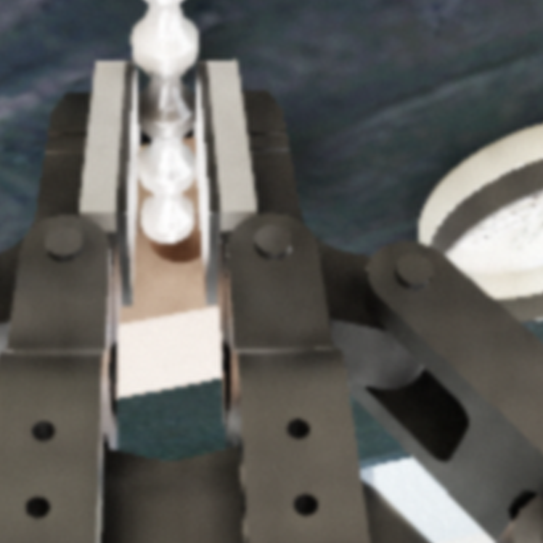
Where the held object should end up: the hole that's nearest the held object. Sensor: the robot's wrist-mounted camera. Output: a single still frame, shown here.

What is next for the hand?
Move the held object 2.7 mm right. Then push it straight in.
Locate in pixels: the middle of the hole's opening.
[180, 236]
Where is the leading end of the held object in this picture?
[167, 222]
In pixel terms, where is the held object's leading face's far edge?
[168, 201]
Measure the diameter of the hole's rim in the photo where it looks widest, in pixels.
63 px
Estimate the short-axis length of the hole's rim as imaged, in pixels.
51 px
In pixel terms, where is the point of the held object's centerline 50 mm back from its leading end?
[164, 47]
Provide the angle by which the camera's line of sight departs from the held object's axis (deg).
36 deg
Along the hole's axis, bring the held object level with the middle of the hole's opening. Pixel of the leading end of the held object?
[167, 236]
